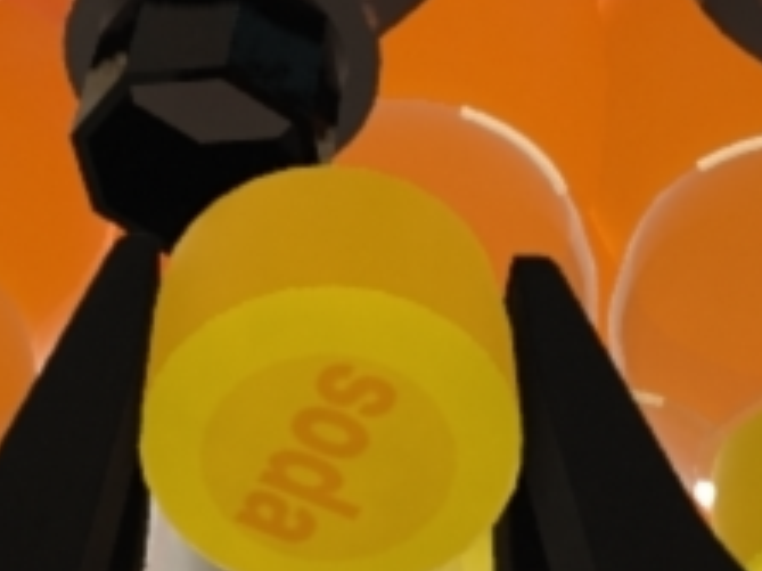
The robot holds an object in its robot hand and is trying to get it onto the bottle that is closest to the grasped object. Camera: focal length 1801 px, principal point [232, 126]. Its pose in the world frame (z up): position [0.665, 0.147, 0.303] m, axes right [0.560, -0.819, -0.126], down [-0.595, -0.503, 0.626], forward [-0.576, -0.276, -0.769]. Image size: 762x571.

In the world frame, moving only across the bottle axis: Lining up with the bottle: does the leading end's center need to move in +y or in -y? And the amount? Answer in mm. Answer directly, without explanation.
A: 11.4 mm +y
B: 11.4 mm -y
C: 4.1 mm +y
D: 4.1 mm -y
A
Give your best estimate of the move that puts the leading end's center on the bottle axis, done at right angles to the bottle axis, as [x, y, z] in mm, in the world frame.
[-6.0, 11.4, 0.0]
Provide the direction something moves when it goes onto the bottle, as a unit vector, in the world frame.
[0.00, 0.00, -1.00]
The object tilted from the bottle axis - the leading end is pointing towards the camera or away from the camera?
Away
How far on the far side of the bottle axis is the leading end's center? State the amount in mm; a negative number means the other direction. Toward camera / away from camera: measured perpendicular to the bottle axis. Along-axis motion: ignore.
0.1
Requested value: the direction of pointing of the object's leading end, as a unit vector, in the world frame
[-0.22, -0.06, -0.97]
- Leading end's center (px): [328, 316]
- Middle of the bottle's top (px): [198, 168]
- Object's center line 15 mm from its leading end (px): [329, 427]
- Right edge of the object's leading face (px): [498, 340]
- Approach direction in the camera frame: [0.13, -0.63, 0.77]
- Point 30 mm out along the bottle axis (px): [141, 427]
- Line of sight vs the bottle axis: 41°
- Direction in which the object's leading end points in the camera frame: [0.04, -0.45, 0.89]
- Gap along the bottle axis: 15.2 mm
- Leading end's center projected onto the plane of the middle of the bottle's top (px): [343, 193]
